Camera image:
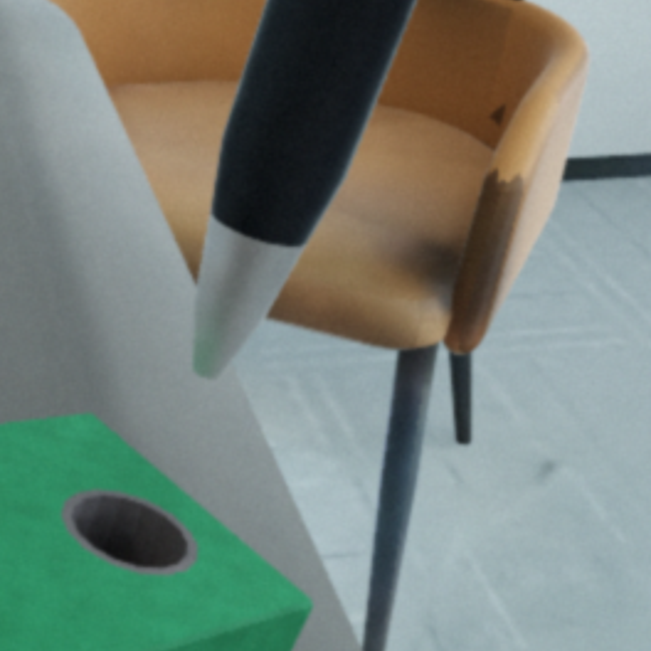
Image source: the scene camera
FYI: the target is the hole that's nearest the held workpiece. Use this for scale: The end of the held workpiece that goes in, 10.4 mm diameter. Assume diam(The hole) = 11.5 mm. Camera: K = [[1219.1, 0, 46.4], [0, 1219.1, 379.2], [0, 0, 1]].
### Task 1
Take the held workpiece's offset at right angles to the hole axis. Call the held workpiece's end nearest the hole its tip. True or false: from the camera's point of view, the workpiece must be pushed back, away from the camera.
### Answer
True
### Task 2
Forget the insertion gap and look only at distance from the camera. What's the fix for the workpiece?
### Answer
Move it away from the camera.
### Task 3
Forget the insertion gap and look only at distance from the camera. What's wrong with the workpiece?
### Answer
Too close to the camera.
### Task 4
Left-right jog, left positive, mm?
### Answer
1 mm
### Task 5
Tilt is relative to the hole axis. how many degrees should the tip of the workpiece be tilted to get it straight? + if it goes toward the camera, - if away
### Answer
+1.6°
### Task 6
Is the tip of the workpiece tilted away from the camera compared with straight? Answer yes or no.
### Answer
yes
